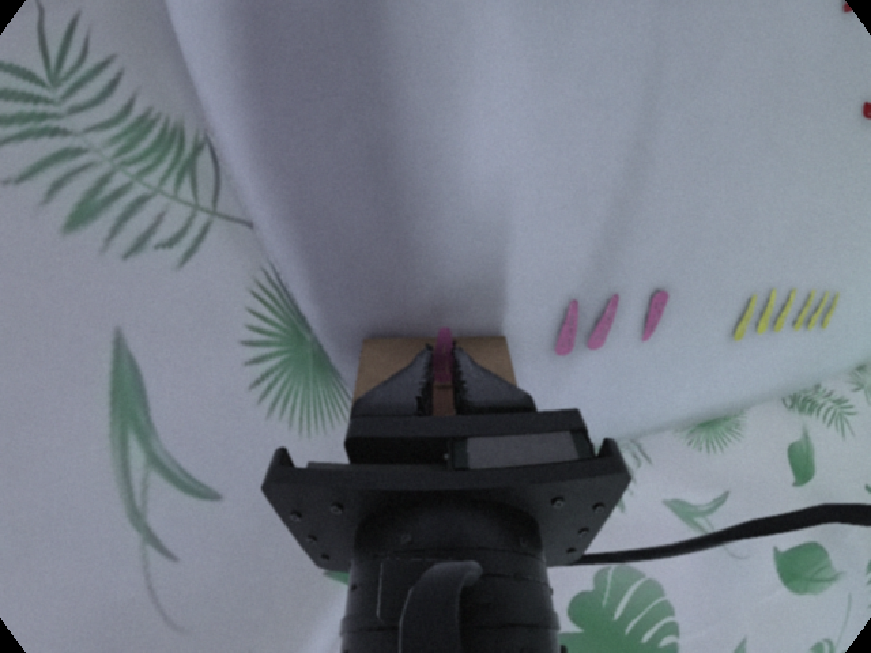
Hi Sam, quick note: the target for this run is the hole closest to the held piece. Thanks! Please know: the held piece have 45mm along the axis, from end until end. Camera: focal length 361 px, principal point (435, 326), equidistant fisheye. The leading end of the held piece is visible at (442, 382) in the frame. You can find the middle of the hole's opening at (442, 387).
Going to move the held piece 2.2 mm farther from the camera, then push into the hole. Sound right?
No. That move goes the wrong way. Tilt the held piece's tail end 10° farther from the camera, pivoting on its leading end. Shift the held piece 2.2 mm closer to the camera. Then guide it straight in.

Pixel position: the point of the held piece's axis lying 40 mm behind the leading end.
(444, 336)

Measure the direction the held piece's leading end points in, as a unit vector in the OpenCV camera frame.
[-0.01, 0.64, 0.77]

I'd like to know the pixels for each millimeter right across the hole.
1.8

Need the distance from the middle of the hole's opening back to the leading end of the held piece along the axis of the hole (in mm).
2.0 mm

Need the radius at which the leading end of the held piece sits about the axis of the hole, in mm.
2.2 mm
